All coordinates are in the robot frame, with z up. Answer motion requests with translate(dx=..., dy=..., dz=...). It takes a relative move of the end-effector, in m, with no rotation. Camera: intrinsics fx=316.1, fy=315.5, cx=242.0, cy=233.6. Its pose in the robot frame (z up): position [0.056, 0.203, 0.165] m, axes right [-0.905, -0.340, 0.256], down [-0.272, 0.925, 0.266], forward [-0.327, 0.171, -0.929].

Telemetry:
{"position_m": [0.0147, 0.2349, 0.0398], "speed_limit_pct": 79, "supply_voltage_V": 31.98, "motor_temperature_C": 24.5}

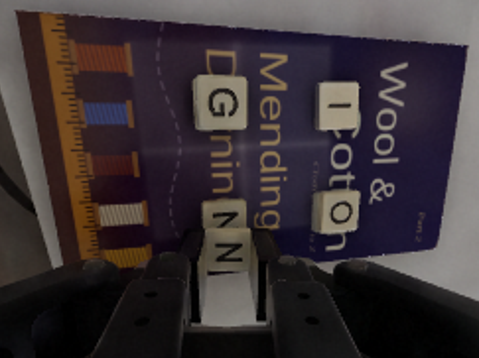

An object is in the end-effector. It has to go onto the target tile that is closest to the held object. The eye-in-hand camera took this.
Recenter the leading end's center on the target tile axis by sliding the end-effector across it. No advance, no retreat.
translate(dx=0.0035, dy=-0.0091, dz=0.0000)

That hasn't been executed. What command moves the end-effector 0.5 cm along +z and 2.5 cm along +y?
translate(dx=0.0000, dy=0.0250, dz=0.0050)
